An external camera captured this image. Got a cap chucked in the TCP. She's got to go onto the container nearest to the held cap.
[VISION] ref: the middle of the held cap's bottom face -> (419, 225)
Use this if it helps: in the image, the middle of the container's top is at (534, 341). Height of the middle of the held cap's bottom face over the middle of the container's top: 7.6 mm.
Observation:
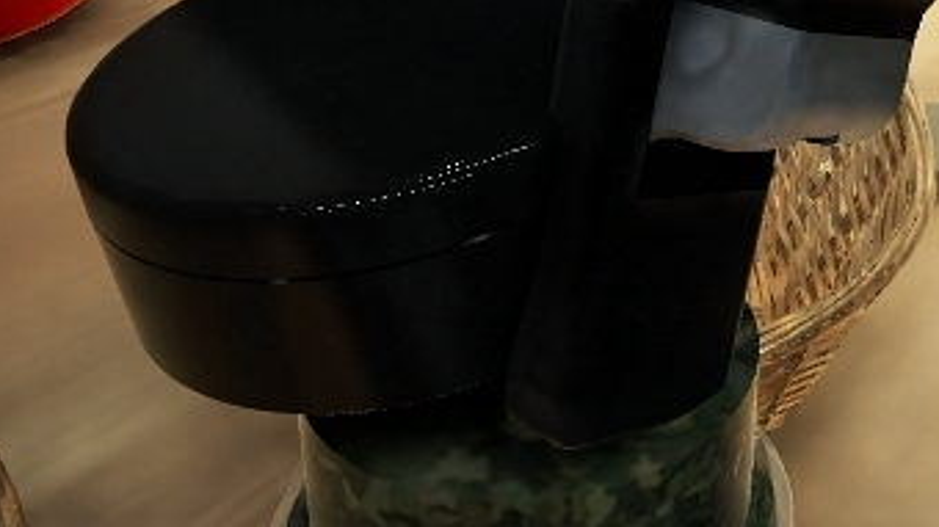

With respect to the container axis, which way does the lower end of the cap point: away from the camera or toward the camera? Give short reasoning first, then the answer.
If it were straight, the cap would be seen about 57° from end-on
It's seen about 56° from end-on
Its top leans 57 - 56 = 1° toward the camera, so its lower end points away from the camera
So: Away
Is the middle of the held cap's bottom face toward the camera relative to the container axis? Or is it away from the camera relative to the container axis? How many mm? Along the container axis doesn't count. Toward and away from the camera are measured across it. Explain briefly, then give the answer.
Lower end at (419, 225), container at (534, 341)
Gap along the axis ≈ 7.6 mm
Pushed straight on, it lands at (423, 292)
Its miss has a component of 58.0 px away from the camera
Scale that way ≈ 6.42 px/mm
Offset = 58.0 / 6.42 = 9.0 mm
So: 9.0 mm away
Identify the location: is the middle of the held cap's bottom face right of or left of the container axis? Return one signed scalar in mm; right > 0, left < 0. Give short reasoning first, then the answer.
Lower end at (419, 225), container at (534, 341)
Gap along the axis ≈ 7.6 mm
Pushed straight on, it lands at (423, 292)
Its miss has a component of 109.1 px left
Scale that way ≈ 11.09 px/mm
Offset = 109.1 / 11.09 = 9.8 mm
So: -9.8
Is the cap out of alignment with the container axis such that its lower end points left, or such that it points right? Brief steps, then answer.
Lower end at (419, 225)
10 mm back along its center line: (395, 136)
If it were straight, that would be at (413, 132)
The difference has a component of 19.0 px left
At about 11.64 px/mm, that's 19.0 / 11.64 = 1.6 mm
Its top leans asin(1.6 / 10) = 9° that way, so its lower end points right
So: Right
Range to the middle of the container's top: 14.3 cm
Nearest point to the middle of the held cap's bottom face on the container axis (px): (533, 272)
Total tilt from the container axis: 10°
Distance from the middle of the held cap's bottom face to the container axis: 13.4 mm
